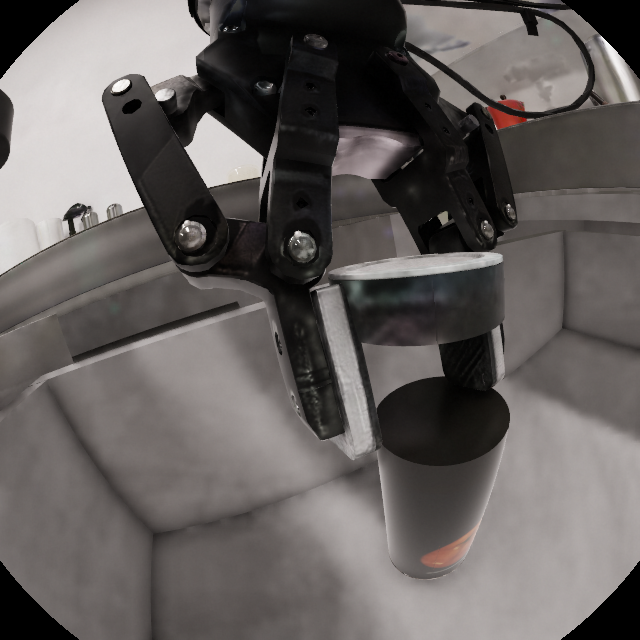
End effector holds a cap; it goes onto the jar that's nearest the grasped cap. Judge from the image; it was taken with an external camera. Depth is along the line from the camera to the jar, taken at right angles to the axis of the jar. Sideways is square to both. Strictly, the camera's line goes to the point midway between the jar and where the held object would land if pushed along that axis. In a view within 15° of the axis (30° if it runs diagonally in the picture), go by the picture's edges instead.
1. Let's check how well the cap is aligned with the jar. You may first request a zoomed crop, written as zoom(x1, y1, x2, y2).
zoom(250, 200, 640, 590)
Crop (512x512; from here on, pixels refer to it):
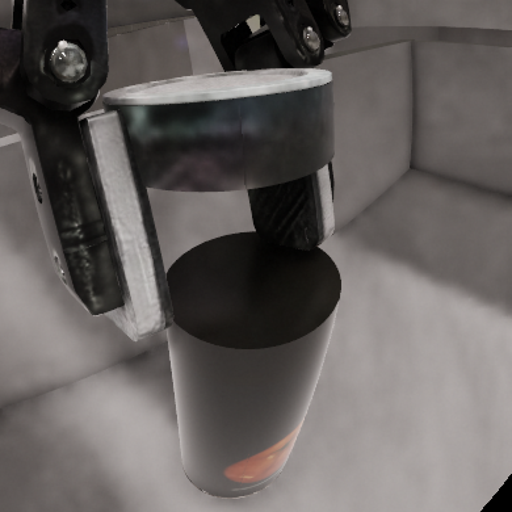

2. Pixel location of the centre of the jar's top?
(251, 279)

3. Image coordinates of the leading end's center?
(223, 150)

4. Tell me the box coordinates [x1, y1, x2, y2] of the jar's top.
[161, 231, 340, 348]

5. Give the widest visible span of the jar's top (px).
179

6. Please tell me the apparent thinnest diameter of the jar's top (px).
116

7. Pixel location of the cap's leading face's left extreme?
(117, 157)

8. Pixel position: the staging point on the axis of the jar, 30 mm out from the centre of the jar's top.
(247, 147)

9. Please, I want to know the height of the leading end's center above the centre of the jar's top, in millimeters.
30

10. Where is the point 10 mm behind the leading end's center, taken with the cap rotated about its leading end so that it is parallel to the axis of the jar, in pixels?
(216, 95)

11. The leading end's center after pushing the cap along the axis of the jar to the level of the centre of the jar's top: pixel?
(230, 283)

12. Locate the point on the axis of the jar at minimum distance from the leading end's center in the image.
(247, 145)

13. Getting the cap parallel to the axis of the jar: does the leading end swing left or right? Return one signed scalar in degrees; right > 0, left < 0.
1.3

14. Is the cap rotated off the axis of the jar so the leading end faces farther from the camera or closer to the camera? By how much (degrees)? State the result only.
3.6 degrees closer

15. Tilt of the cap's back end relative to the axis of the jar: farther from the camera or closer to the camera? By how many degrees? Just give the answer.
3.6 degrees farther
